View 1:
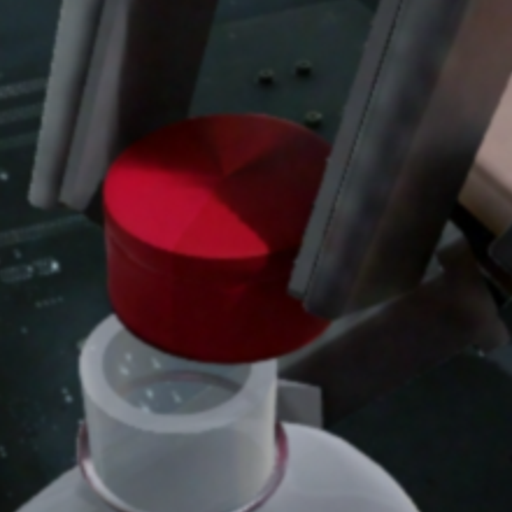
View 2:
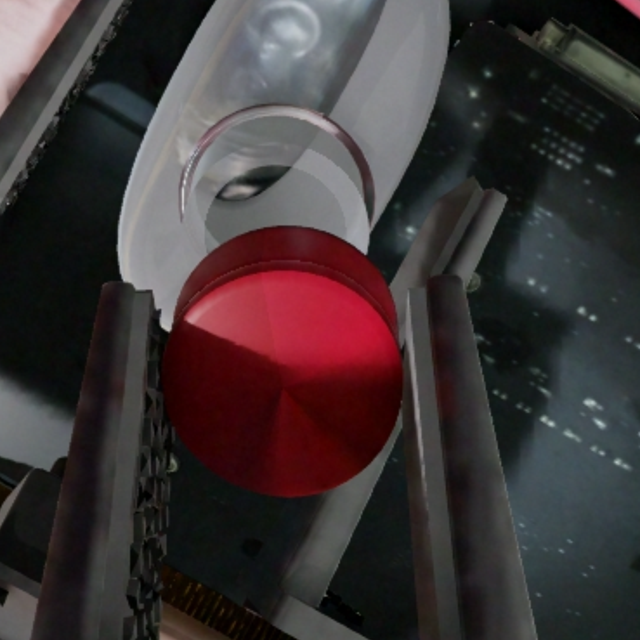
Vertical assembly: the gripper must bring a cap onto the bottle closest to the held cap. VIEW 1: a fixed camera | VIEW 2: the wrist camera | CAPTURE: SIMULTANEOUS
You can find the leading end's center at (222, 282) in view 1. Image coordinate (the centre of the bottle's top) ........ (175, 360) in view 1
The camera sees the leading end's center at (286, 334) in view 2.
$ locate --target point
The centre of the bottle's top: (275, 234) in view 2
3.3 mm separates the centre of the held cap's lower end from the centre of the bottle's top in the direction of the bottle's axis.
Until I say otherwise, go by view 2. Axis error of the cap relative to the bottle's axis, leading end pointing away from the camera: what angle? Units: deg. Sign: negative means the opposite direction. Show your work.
If it were straight, the cap would be seen about 21° from end-on
It's seen about 21° from end-on
Its back end leans 21 - 21 = 0°
=> 0

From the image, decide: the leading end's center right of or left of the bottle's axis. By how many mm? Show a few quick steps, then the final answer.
Leading end at (286, 334), bottle at (275, 234)
Gap along the axis ≈ 3.3 mm
Pushed straight on, it lands at (286, 325)
Its miss has a component of 13.6 px right
Scale that way ≈ 7.43 px/mm
Offset = 13.6 / 7.43 = 1.8 mm
=> right, 1.8 mm

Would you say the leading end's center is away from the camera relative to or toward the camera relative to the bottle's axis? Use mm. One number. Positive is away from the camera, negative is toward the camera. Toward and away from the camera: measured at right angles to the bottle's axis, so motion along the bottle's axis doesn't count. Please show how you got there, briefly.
View 2: leading end at (286, 334), bottle at (275, 234)
View 1: leading end at (222, 282), bottle at (175, 360)
Let g be the gap along the axis, d the offset away from view 2's camera, and s the offset to the right in view 2
s ≈ 1.8 mm
In view 2 it looks 13.3 mm out along the axis: 0.29 g + 0.96 d - 0.02 s = 13.3
In view 1 it looks 10.3 mm out along the axis: 0.7 g + 0.56 d + 0.45 s = 10.3
Solving: g = 3.2 mm, d = 12.9 mm
=> +12.9

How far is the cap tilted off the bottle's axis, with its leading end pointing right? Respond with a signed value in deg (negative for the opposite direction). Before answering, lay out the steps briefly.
Leading end at (286, 334)
10 mm back along its center line: (284, 363)
If it were straight, that would be at (286, 363)
The difference has a component of 1.6 px left
At about 7.93 px/mm, that's 1.6 / 7.93 = 0.2 mm
Its back end leans asin(0.2 / 10) = 1° that way, so its leading end points right
=> +1

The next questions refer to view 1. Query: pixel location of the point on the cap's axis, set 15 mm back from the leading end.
(223, 195)

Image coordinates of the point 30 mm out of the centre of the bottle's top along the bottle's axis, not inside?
(165, 177)

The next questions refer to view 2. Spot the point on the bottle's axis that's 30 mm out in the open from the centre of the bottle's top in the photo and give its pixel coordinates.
(272, 311)

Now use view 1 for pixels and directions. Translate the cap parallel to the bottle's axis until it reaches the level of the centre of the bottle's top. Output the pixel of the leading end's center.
(222, 300)

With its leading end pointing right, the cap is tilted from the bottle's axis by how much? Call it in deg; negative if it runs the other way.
-1

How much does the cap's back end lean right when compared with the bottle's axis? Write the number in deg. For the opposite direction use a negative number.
+1
